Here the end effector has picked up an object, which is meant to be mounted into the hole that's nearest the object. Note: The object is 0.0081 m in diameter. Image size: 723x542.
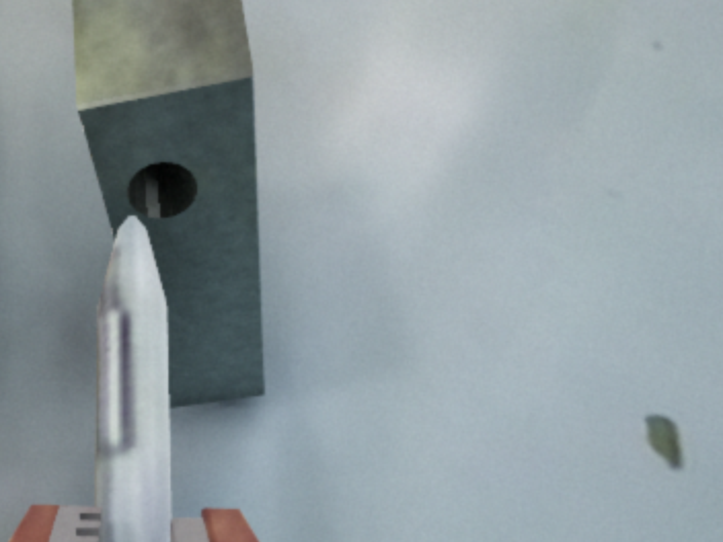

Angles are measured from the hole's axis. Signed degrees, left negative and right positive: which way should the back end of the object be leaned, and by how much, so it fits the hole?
+3°

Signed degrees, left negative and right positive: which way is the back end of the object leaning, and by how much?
-3°

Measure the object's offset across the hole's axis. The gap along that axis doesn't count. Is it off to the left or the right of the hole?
left
